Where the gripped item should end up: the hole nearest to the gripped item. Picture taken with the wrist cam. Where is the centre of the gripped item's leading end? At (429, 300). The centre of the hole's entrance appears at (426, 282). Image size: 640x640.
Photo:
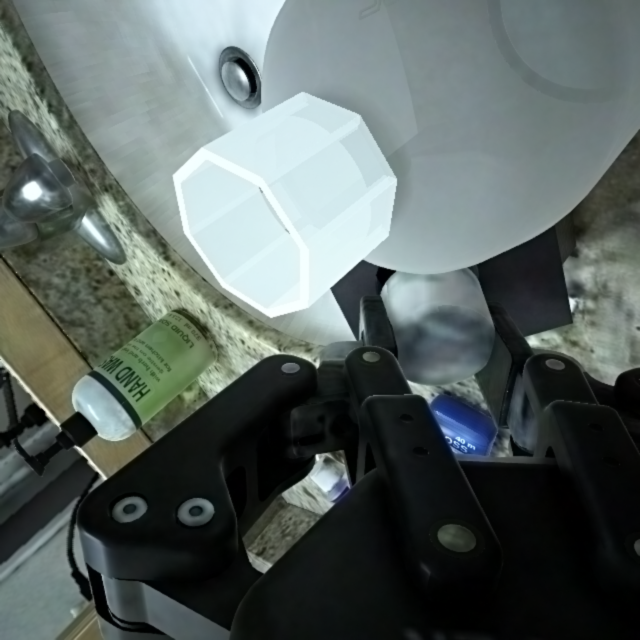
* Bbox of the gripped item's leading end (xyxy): [379, 258, 481, 338]
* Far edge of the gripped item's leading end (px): (438, 337)
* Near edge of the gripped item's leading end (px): (420, 259)
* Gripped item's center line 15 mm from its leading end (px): (436, 333)
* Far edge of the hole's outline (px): (434, 320)
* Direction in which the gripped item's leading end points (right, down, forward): [0.02, -0.64, 0.77]
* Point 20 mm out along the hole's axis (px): (434, 320)
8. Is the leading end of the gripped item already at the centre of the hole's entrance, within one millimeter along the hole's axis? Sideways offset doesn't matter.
No
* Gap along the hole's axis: 12.5 mm
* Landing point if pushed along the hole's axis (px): (424, 277)
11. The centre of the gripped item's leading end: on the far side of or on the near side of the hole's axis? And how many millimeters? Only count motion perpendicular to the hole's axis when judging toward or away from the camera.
Near side, 1.9 mm
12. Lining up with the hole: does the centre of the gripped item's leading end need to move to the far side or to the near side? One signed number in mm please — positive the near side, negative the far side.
-1.9
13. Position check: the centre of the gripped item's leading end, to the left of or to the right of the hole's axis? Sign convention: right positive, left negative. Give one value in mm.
-0.2
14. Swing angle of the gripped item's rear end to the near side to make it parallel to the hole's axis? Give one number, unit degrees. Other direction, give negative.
1.4
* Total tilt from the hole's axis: 1.4°
